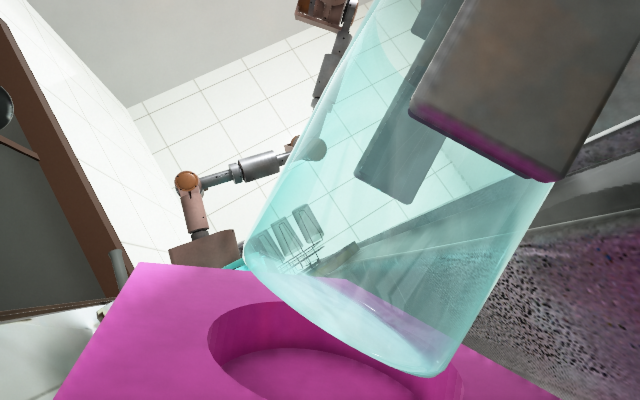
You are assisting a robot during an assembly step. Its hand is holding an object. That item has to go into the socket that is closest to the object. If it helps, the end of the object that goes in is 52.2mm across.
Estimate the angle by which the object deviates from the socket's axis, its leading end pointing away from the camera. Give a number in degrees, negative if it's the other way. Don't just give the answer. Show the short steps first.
If it were straight, the object would be seen about 74° from end-on
It's seen about 79° from end-on
Its back end leans 79 - 74 = 5° away from the camera, so its leading end points toward the camera
Answer: -5
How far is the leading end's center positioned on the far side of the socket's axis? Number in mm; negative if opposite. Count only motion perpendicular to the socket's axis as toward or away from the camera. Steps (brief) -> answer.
Leading end at (334, 306), socket at (332, 341)
Gap along the axis ≈ 9.2 mm
Pushed straight in, it lands at (327, 345)
Its miss has a component of 5.4 px toward the camera
Scale that way ≈ 1.72 px/mm
Offset = 5.4 / 1.72 = 3.1 mm
Answer: -3.1
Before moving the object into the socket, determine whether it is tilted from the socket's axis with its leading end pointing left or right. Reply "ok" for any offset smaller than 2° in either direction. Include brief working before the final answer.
Leading end at (334, 306)
30 mm back along its center line: (395, 195)
If it were straight, that would be at (355, 180)
The difference has a component of 42.2 px right
At about 4.23 px/mm, that's 42.2 / 4.23 = 10.0 mm
Its back end leans asin(10.0 / 30) = 19° that way, so its leading end points left
Answer: left
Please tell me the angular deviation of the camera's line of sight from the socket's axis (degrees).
69°
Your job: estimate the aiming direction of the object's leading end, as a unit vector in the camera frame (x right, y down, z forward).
[-0.50, 0.86, -0.08]
